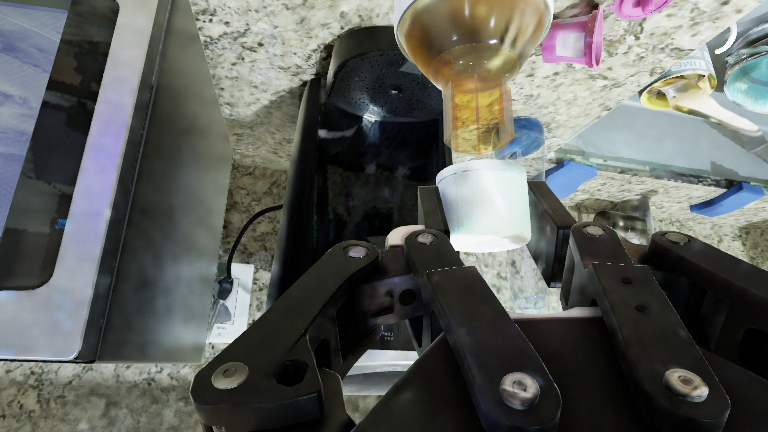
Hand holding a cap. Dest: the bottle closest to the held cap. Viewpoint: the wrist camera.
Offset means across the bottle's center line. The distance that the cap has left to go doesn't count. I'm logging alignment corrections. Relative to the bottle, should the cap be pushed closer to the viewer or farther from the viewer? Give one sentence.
It should be pushed farther from the viewer.
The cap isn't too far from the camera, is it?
No, it isn't.
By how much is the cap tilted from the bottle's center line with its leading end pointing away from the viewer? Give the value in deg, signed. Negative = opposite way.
-1
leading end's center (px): [480, 176]
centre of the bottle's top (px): [478, 139]
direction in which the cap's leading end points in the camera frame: [0.03, -0.95, 0.30]
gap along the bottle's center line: 19 mm
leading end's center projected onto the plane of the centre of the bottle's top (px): [477, 129]
